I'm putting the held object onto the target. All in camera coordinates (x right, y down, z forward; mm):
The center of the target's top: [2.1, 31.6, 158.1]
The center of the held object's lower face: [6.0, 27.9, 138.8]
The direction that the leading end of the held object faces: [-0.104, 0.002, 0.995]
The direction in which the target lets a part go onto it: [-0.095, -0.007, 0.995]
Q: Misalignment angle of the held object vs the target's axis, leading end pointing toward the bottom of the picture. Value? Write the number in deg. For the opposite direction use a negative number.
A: 1
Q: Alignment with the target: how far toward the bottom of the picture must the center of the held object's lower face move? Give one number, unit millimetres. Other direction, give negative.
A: 3.8
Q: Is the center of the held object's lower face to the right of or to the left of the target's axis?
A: Right
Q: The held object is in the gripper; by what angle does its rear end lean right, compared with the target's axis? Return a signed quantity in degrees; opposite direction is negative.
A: 0
